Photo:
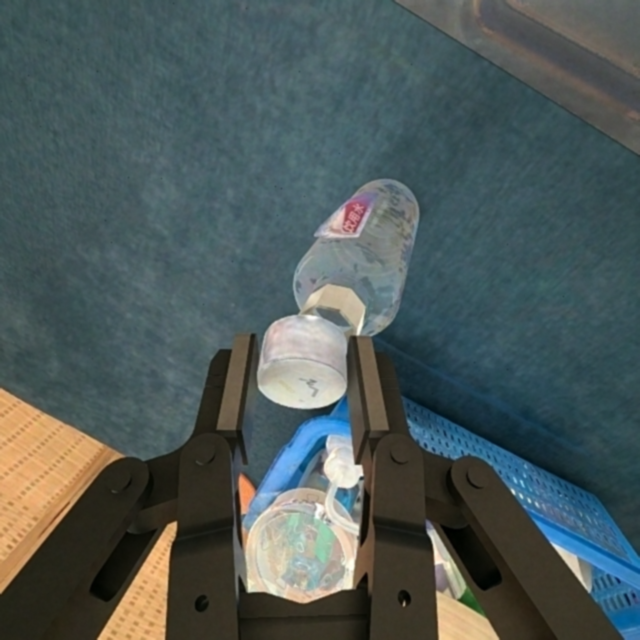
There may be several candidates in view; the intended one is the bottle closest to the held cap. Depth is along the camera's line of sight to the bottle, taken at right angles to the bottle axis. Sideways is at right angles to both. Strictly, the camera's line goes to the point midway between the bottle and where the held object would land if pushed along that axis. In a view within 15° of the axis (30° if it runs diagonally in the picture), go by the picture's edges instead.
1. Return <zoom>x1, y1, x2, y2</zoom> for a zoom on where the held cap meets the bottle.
<zoom>240, 260, 380, 400</zoom>
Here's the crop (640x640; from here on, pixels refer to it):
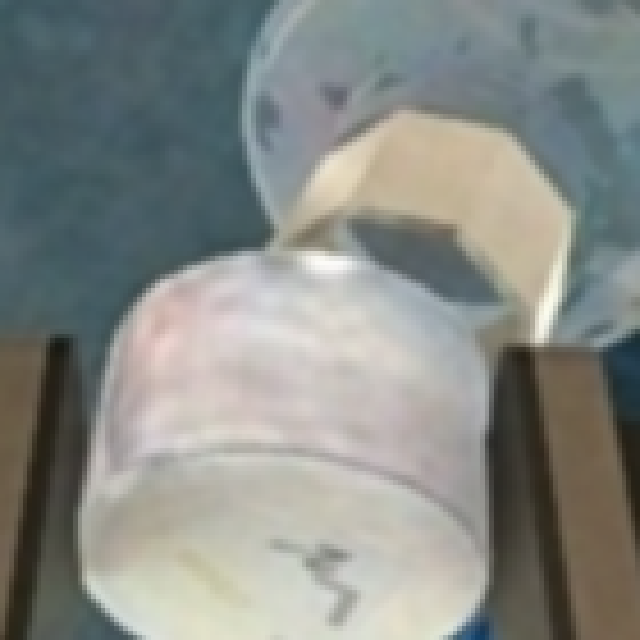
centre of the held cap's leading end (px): (300, 372)
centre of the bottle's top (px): (391, 330)
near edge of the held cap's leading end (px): (367, 253)
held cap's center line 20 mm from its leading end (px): (281, 565)
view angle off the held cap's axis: 51 degrees
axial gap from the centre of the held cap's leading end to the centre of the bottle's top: 0.010 m
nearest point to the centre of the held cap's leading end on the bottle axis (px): (360, 393)
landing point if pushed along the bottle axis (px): (334, 310)
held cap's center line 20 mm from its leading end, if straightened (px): (219, 521)
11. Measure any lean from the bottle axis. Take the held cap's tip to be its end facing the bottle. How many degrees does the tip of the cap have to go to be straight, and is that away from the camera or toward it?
7°, away from the camera
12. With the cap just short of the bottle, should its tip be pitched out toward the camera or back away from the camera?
Back away from the camera
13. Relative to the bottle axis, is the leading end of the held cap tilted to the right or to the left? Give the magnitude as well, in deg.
left, 17 degrees
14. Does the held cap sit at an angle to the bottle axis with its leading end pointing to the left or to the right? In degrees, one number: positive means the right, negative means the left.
-17
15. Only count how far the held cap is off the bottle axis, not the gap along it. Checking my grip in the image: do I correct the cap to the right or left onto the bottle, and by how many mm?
Right, 6 mm
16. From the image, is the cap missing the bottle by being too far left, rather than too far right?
Yes
